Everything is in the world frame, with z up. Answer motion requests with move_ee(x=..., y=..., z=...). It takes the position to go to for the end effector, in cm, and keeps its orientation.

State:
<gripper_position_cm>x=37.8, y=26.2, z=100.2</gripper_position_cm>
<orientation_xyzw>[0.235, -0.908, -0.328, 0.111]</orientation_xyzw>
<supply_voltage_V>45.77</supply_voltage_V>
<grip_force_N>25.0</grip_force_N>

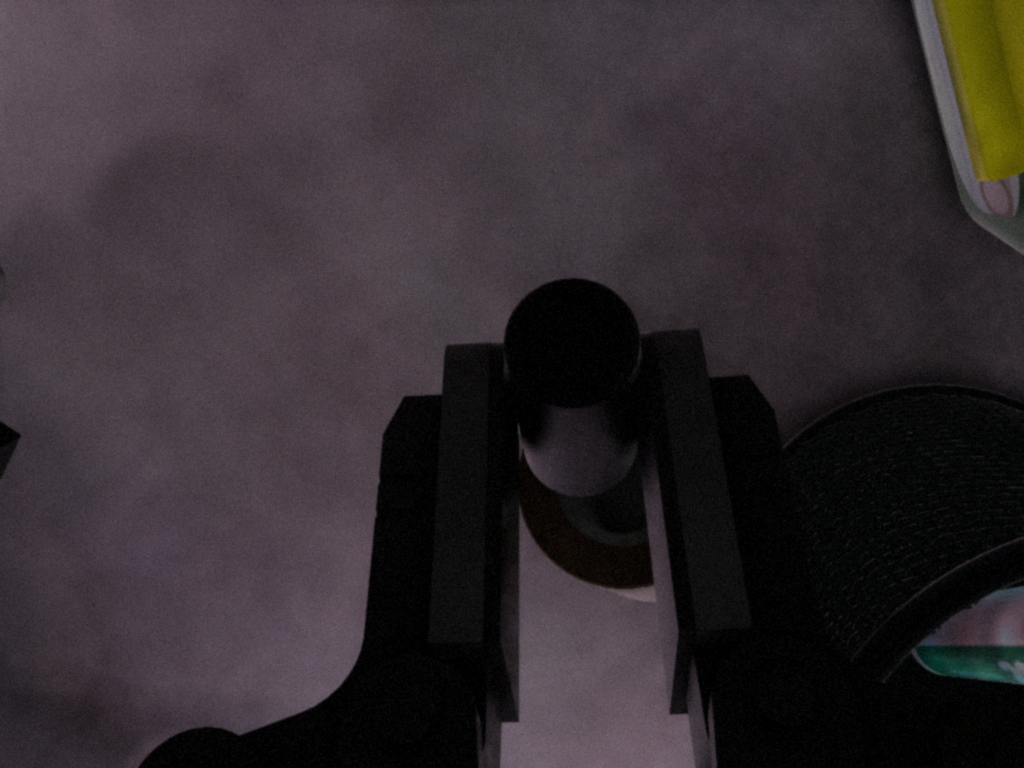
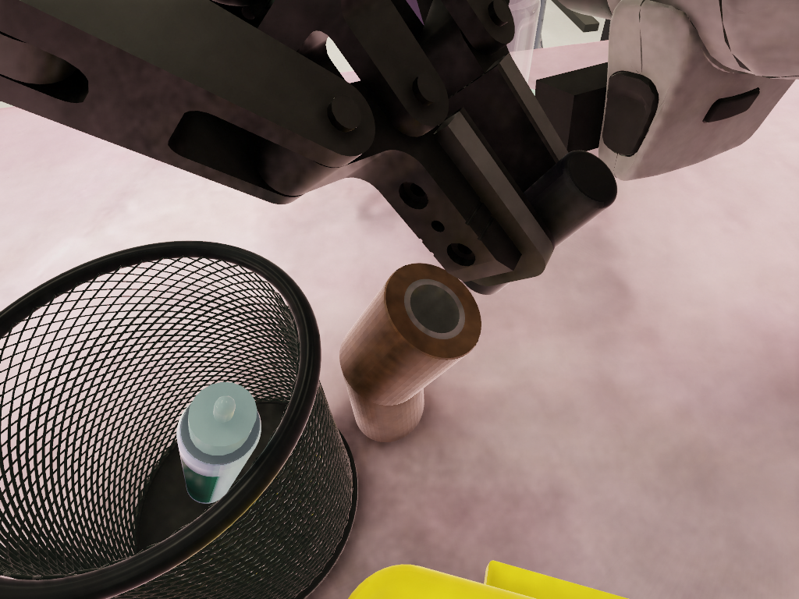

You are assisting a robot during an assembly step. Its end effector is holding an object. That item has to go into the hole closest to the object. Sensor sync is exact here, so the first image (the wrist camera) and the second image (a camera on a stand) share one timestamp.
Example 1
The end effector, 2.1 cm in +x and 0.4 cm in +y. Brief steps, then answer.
Now at x=37.8, y=26.2, z=100.2
Move by x=2.1, y=0.4, z=0.0
x: 37.8 + 2.1 = 39.9
y: 26.2 + 0.4 = 26.6
z: 100.2 + 0.0 = 100.2
=> move_ee(x=39.9, y=26.6, z=100.2)

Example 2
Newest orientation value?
[0.235, -0.908, -0.328, 0.111]
